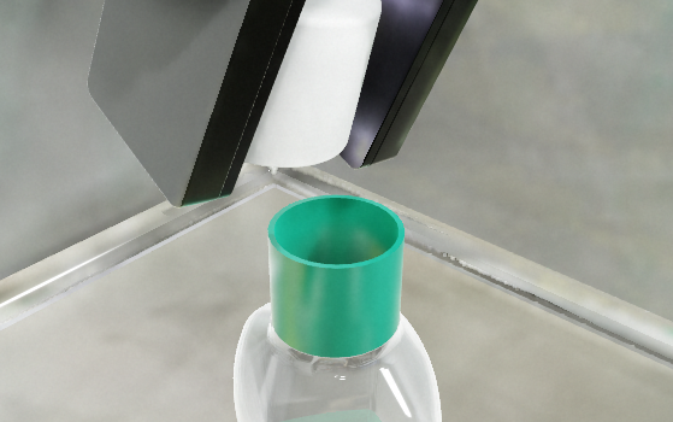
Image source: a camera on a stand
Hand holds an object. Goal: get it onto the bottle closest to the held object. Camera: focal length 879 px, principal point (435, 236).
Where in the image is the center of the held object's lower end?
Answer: (259, 117)
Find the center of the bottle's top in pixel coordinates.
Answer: (336, 229)
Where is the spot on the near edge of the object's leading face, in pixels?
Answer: (254, 165)
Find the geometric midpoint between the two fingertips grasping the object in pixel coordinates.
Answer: (246, 120)
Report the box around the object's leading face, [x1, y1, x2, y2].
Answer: [164, 72, 347, 168]
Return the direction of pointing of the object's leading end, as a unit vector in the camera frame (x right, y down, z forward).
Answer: [-0.28, 0.79, 0.55]
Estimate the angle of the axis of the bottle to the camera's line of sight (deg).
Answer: 57°
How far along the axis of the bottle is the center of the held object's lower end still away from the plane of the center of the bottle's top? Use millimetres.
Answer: 21.7 mm
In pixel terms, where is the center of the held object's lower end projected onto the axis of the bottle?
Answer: (337, 93)
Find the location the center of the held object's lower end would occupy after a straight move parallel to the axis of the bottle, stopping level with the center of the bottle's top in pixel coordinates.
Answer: (265, 259)
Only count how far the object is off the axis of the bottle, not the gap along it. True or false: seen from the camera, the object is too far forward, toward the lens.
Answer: True
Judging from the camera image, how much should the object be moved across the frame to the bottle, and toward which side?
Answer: 10.2 mm toward the right
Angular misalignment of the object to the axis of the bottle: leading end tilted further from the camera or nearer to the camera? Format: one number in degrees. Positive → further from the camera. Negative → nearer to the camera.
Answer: +4
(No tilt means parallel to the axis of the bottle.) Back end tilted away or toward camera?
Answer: toward
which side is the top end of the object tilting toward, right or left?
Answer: right
